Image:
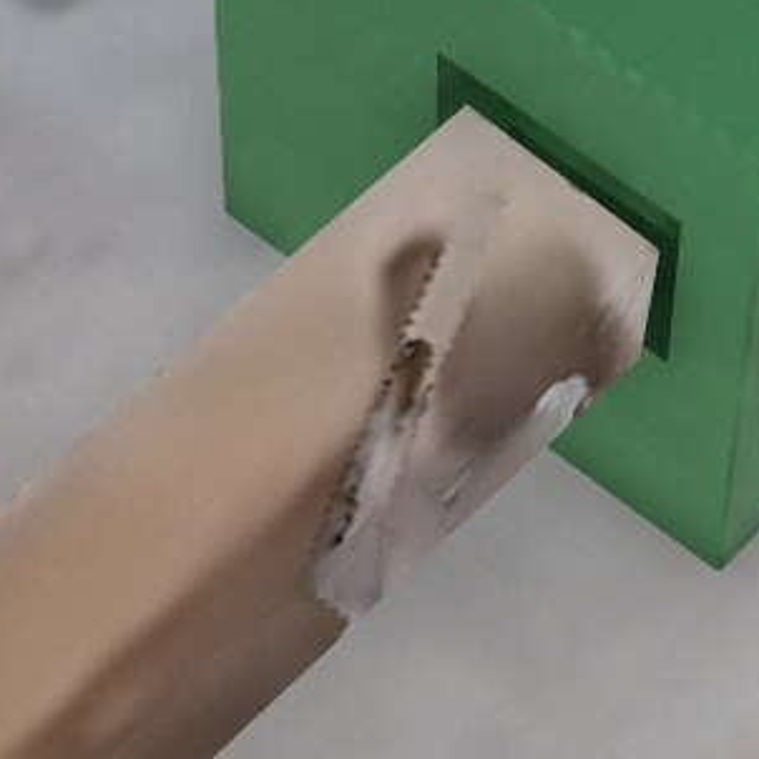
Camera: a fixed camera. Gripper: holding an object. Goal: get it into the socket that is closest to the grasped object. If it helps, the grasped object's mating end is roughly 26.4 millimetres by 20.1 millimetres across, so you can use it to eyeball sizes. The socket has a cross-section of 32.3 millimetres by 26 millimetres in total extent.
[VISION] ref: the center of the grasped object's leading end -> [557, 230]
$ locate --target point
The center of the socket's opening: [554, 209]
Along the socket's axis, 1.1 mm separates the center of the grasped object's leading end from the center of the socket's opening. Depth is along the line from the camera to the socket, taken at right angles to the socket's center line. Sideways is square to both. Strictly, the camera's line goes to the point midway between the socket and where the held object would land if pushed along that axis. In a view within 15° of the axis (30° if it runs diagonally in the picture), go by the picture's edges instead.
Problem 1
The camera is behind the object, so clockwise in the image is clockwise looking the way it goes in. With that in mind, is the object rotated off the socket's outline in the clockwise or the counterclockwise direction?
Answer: It's rotated off in the clockwise direction.

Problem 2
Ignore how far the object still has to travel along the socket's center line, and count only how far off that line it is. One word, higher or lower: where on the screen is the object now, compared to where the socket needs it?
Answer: lower

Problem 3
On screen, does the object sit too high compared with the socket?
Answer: No

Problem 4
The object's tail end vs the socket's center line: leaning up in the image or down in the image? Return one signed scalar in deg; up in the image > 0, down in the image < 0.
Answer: 3

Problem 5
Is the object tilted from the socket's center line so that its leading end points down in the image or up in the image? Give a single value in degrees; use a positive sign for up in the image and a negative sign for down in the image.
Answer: -3

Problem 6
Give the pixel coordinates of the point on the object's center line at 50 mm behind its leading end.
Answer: [212, 523]

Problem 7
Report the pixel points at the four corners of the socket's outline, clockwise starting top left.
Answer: [437, 51], [681, 222], [667, 363], [434, 196]

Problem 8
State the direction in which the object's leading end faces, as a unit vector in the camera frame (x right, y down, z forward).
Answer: [0.64, -0.58, 0.50]

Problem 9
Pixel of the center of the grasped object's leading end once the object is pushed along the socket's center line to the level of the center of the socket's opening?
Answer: [564, 223]

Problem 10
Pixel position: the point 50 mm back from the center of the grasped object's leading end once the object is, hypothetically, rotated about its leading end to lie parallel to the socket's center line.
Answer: [229, 544]
